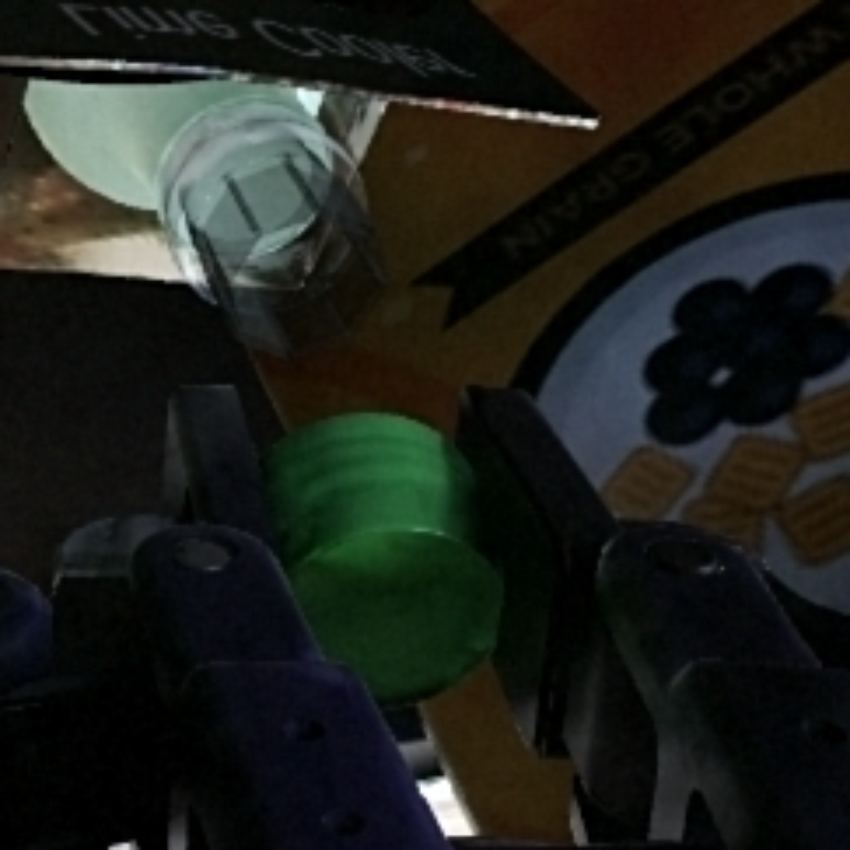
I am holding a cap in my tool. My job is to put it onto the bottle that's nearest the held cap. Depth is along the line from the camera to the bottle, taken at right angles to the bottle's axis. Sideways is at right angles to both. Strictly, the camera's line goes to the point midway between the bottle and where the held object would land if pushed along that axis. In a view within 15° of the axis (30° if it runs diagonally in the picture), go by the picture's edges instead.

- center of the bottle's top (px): [305, 285]
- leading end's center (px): [352, 505]
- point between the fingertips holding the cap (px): [345, 473]
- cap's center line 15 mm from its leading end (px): [377, 608]
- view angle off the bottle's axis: 36 degrees
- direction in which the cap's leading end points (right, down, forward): [-0.01, -0.55, 0.83]
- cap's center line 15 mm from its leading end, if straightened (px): [401, 601]
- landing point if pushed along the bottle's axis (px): [272, 347]
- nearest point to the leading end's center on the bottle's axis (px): [392, 436]

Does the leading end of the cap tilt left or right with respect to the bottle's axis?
right

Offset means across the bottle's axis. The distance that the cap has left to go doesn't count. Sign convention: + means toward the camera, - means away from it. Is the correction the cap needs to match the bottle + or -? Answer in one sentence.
The correction is +.

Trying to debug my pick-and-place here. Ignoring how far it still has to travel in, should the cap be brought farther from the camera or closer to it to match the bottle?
Closer
